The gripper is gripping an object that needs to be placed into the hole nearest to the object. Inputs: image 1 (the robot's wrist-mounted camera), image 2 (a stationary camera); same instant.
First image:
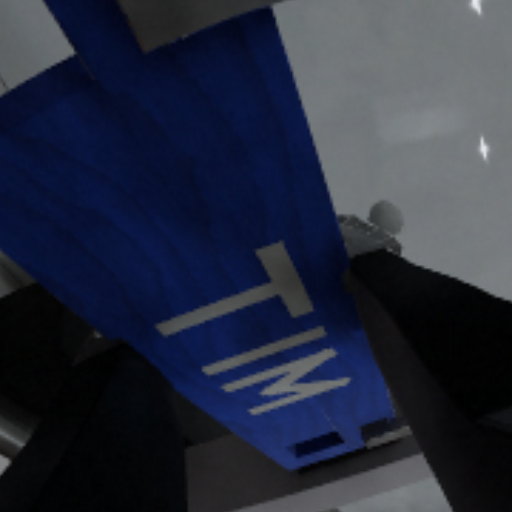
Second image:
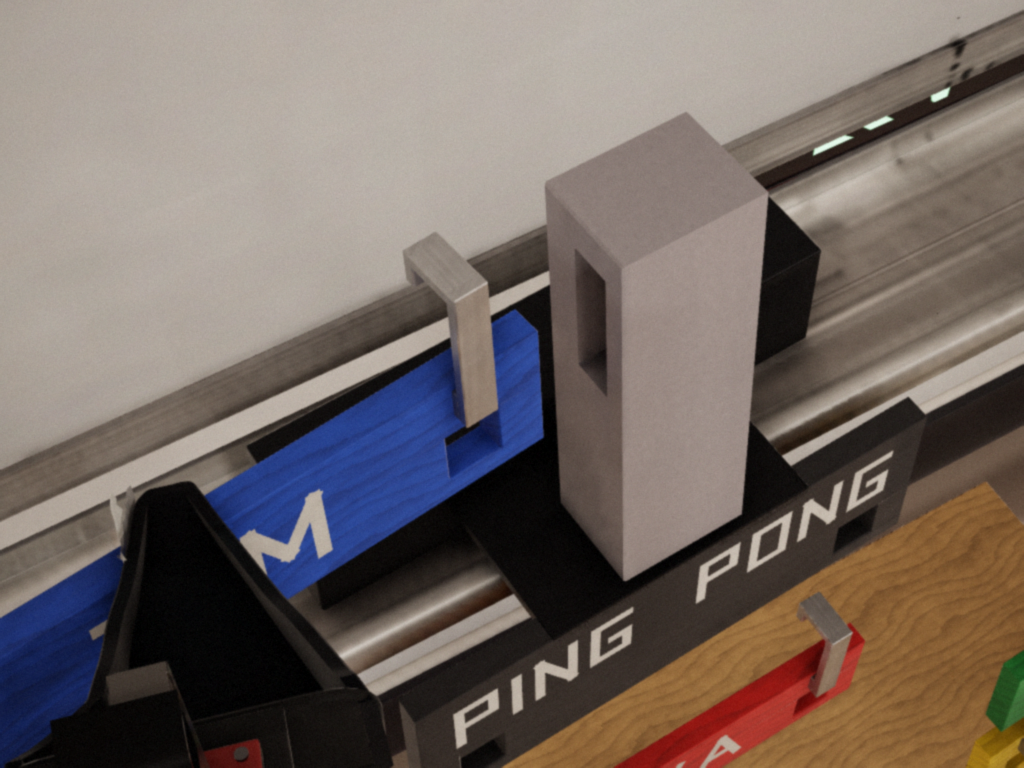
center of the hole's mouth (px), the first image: (340,445)
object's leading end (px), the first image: (340,441)
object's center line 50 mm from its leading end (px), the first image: (300,388)
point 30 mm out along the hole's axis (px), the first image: (320,415)
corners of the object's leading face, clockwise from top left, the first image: (282,446), (392,410), (400,434), (288,470)
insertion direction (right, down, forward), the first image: [0.21, 0.47, 0.86]
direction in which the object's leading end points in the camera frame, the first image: [0.18, 0.41, 0.90]
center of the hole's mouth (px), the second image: (591,324)
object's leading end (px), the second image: (530,374)
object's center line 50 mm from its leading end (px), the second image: (333,496)
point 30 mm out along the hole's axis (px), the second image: (473,386)
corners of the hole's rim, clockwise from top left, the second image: (574,247), (605,281), (607,397), (578,364)
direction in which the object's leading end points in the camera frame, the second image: [0.80, -0.49, 0.35]
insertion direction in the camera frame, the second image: [0.84, -0.45, 0.30]
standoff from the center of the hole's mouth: 19.3 mm
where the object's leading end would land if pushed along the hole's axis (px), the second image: (606,334)
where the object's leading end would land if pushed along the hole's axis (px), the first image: (351,458)
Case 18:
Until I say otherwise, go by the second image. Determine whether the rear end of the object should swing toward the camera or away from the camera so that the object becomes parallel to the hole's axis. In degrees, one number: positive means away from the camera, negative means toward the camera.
3
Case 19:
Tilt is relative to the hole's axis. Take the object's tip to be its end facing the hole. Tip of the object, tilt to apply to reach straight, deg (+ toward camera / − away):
3°
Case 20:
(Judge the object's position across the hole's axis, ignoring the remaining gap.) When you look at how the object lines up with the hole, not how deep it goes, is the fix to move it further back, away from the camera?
Yes
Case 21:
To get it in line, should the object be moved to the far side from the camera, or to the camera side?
To the far side from the camera, 5.2 mm.
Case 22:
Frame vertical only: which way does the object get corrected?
Toward the top
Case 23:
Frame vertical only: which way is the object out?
Toward the bottom
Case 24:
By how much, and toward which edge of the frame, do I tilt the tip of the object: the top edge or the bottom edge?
3° toward the bottom edge
